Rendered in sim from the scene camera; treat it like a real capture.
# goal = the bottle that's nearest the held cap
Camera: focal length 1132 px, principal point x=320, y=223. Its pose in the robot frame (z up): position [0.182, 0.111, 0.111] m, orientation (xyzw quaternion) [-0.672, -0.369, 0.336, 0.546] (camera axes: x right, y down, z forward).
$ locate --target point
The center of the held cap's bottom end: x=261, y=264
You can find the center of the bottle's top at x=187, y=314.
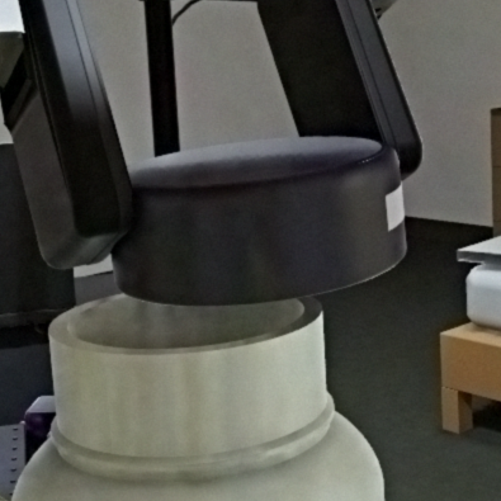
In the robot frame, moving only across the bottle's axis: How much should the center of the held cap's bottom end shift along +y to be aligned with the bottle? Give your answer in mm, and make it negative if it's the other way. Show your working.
Move right ≈ -10.4 mm, along [0.41, 0.91, 0.00]
Move farther from the camera ≈ -5.5 mm, along [-0.91, 0.41, 0.00]
y: -10.4 × 0.91 + -5.5 × 0.41 = -11.7 mm
Final answer: -11.7

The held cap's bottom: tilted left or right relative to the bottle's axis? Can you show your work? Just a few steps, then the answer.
Bottom at x=261, y=264
10 mm back along its center line: x=253, y=193
If it were straight, that would be at x=257, y=192
The difference has a component of 4.1 px left
At about 7.4 px/mm, that's 4.1 / 7.4 = 0.6 mm
Its rear end leans asin(0.6 / 10) = 3° that way, so its bottom points right
Final answer: Right

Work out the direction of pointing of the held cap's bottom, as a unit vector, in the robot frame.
[0.00, 0.06, -1.00]

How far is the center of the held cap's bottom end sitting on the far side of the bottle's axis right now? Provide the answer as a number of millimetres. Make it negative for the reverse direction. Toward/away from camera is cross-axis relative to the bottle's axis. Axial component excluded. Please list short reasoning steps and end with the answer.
Bottom at x=261, y=264, bottle at x=187, y=314
Gap along the axis ≈ 4.9 mm
Pushed straight on, it lands at x=263, y=299
Its miss has a component of 9.9 px farther from the camera
Scale that way ≈ 1.81 px/mm
Offset = 9.9 / 1.81 = 5.5 mm
Final answer: 5.5

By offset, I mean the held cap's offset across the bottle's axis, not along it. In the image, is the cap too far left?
No

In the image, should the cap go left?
Yes

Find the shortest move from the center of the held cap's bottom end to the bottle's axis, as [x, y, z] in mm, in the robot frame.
[0.7, -11.8, 0.0]

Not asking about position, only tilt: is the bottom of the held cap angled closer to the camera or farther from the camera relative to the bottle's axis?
Farther
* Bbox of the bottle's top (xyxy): [47, 283, 321, 355]
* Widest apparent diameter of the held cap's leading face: 293 px
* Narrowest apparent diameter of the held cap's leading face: 71 px
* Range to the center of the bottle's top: 15.1 cm
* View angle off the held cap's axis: 76 deg
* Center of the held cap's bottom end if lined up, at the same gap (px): x=184, y=278
